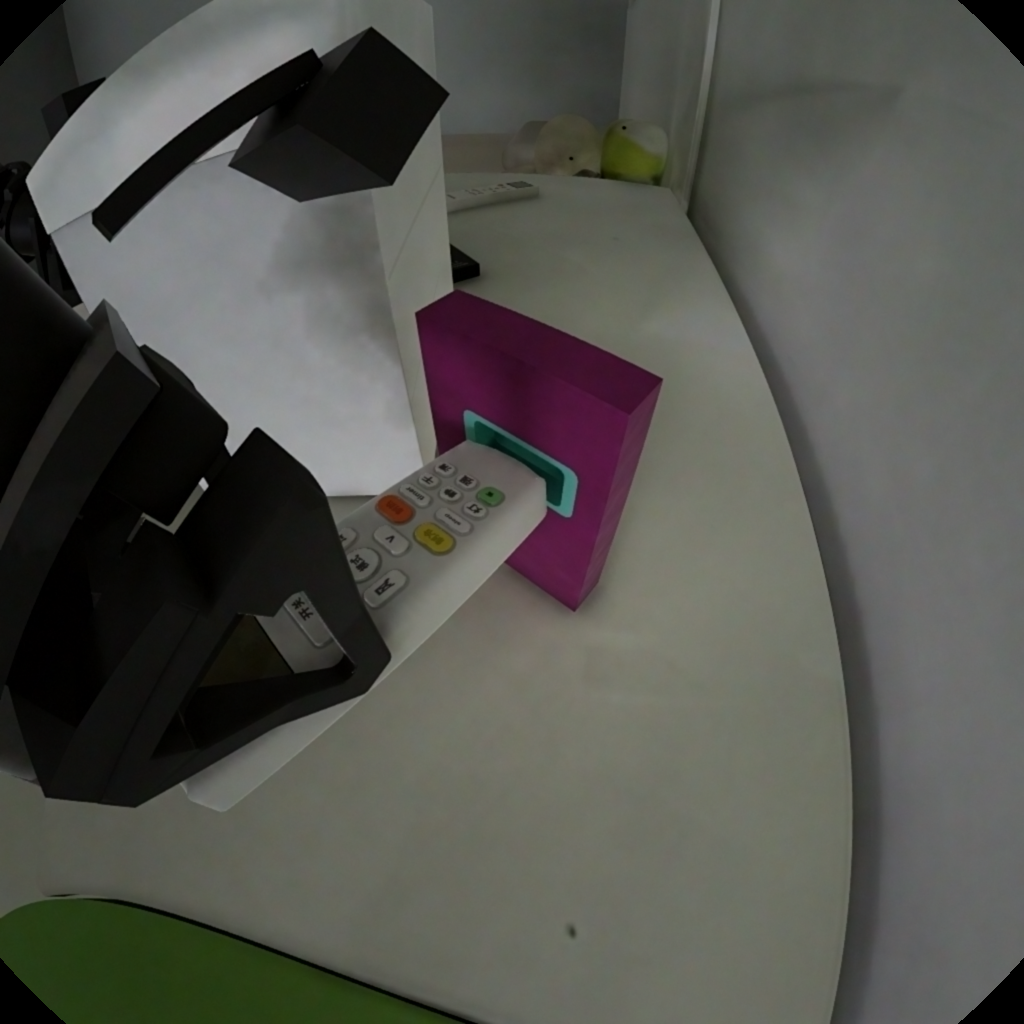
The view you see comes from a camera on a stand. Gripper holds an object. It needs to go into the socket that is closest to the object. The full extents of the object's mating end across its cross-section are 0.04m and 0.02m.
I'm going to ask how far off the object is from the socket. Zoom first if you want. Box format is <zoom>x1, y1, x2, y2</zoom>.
<zoom>160, 410, 620, 870</zoom>
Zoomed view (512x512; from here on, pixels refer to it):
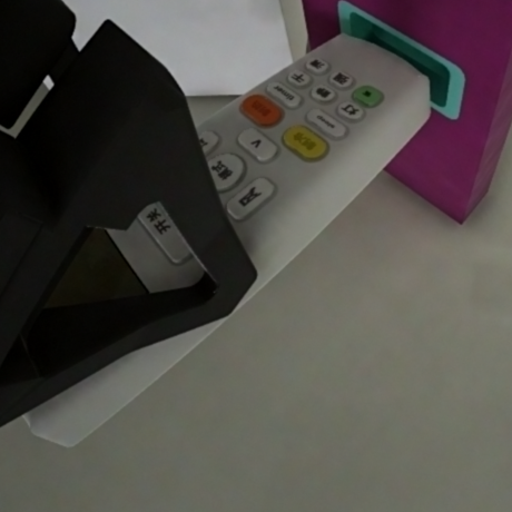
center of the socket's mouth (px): (397,59)
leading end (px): (390,69)
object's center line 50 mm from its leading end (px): (274,161)
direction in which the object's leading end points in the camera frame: [0.67, -0.57, 0.48]
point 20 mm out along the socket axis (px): (358,96)
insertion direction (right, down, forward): [0.63, -0.64, 0.44]
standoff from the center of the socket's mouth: 5.0 mm
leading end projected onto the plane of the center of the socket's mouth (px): (399,60)
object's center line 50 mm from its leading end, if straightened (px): (283,173)
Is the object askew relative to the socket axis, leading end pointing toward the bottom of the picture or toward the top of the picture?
down
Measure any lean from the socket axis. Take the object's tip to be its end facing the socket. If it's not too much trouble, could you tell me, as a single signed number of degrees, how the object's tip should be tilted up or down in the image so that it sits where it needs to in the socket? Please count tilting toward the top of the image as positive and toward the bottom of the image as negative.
+5°
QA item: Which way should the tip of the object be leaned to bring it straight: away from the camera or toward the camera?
The tip should be leaned 2° toward the camera.
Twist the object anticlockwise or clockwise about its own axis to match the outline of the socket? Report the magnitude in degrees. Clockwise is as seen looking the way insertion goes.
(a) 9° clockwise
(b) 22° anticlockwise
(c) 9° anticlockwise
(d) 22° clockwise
a
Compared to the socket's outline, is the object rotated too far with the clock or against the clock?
against
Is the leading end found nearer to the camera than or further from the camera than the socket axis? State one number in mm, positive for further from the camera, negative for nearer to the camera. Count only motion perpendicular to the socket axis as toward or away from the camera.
-0.6
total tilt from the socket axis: 5°
